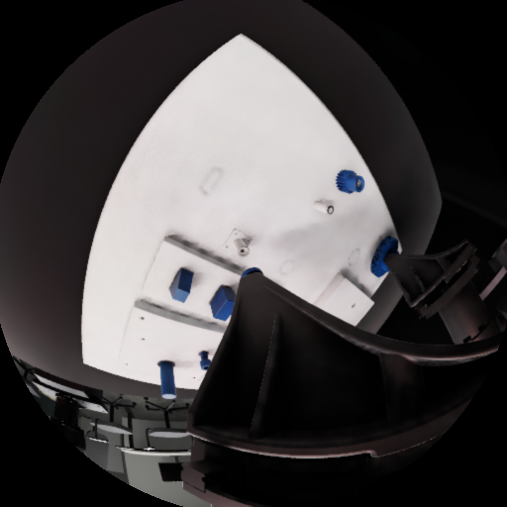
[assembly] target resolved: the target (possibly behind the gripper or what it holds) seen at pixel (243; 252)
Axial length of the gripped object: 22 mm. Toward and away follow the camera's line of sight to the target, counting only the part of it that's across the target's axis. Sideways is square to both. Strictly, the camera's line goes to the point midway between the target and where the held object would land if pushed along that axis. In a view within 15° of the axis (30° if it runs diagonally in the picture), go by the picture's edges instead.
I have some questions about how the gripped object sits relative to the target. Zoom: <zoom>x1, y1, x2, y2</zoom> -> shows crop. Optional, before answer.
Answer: <zoom>220, 230, 320, 330</zoom>
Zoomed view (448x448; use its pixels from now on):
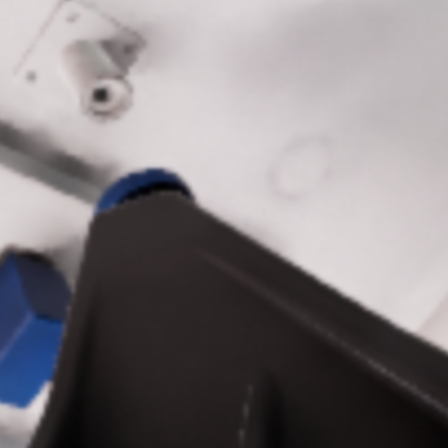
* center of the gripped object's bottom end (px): (141, 209)
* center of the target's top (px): (107, 100)
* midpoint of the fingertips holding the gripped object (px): (164, 232)
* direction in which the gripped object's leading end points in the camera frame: [-0.36, -0.49, 0.79]
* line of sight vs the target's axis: 32°
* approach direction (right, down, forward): [-0.35, -0.44, 0.83]
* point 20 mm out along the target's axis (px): (153, 164)
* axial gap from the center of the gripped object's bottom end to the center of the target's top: 20.9 mm
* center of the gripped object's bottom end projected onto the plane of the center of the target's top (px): (95, 137)
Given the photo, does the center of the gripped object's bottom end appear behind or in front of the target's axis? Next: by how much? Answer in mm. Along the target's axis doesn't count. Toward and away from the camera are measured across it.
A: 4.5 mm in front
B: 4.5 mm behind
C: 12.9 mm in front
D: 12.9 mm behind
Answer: B
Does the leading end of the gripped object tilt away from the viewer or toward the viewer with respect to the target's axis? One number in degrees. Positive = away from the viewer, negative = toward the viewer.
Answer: -4
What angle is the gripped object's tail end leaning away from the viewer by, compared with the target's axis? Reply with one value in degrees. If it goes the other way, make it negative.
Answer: 4
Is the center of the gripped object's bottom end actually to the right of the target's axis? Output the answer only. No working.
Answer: no
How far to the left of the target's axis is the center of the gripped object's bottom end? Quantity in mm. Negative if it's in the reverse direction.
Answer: 4.7
